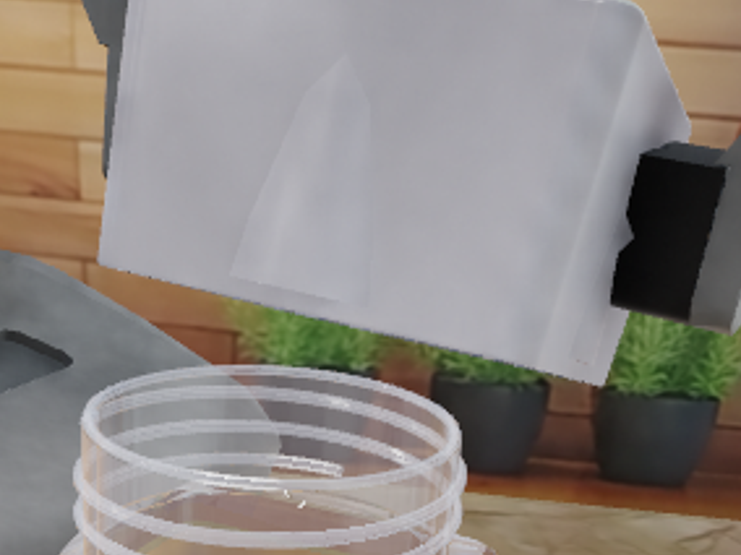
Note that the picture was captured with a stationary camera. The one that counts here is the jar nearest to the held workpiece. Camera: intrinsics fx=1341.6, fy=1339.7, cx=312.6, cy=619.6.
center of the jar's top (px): (273, 415)
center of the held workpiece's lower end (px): (371, 330)
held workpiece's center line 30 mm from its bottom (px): (431, 75)
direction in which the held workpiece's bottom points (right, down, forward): [-0.23, 0.95, 0.21]
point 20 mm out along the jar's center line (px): (280, 255)
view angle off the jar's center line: 73°
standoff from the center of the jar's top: 12.1 mm
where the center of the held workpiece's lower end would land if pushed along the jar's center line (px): (363, 426)

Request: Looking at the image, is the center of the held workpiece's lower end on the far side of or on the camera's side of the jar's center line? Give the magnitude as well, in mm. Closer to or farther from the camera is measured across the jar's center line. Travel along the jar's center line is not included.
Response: camera's side, 2.1 mm

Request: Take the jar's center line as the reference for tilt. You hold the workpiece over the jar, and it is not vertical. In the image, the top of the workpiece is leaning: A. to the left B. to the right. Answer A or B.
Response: B

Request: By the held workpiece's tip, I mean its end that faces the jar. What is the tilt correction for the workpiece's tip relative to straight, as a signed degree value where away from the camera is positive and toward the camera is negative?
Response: +14°

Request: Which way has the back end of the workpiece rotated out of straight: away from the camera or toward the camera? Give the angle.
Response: Away from the camera, 14°
